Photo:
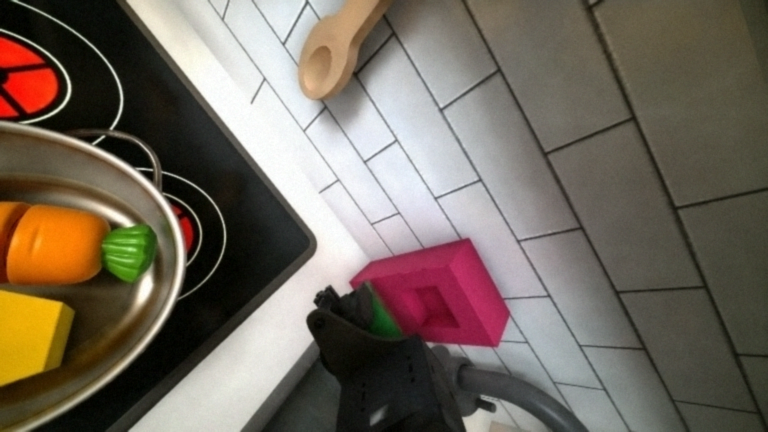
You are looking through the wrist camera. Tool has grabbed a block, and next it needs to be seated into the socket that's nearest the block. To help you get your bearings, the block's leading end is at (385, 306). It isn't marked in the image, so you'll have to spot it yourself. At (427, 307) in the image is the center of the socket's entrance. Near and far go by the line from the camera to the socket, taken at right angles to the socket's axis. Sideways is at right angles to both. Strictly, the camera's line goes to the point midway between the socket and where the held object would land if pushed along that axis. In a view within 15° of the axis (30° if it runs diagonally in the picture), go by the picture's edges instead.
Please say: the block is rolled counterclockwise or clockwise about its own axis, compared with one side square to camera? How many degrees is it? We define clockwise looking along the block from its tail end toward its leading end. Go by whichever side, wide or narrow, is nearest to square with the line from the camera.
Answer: 25° clockwise
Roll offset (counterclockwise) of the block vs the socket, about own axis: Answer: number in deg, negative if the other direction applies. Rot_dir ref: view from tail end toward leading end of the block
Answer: 0
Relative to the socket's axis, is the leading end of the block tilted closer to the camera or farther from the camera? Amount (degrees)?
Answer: 35° closer
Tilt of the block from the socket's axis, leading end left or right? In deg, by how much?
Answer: 14° right
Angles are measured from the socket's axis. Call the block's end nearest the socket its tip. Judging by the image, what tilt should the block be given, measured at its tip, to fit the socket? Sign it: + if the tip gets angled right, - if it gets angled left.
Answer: -14°
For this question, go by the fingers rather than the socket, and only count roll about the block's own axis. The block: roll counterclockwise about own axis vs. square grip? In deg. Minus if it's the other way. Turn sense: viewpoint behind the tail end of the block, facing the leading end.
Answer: 0
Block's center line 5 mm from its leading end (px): (379, 311)
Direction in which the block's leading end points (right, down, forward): [0.80, -0.59, 0.10]
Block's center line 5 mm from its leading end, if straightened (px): (381, 311)
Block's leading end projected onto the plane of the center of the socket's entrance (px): (401, 287)
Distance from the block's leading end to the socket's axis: 24.5 mm
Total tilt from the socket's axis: 38°
